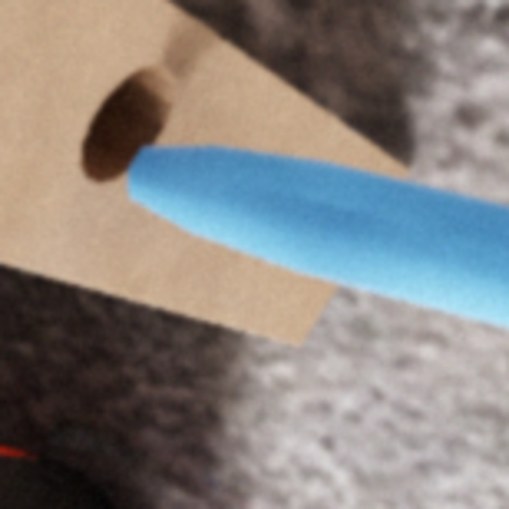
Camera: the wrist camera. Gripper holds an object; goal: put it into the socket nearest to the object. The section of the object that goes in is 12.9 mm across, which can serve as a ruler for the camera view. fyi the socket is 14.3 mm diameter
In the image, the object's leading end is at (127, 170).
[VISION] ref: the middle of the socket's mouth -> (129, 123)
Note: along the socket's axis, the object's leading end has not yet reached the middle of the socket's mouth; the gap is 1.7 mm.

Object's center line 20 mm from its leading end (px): (312, 217)
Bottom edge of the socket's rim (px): (90, 181)
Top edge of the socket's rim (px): (168, 67)
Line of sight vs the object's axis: 74.6°
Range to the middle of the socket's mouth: 20.3 cm
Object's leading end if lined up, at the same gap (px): (142, 131)
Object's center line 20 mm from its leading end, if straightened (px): (281, 262)
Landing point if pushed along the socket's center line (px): (114, 162)
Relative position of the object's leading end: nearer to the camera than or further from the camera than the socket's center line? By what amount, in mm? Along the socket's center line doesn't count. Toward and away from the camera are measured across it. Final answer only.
Further, 2 mm
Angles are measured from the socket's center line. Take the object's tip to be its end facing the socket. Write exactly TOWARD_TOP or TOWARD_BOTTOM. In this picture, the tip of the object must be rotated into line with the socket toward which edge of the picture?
TOWARD_TOP
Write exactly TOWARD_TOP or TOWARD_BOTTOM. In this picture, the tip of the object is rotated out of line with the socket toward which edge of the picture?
TOWARD_BOTTOM
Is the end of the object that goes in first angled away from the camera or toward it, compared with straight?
toward
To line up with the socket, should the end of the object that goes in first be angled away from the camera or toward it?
away
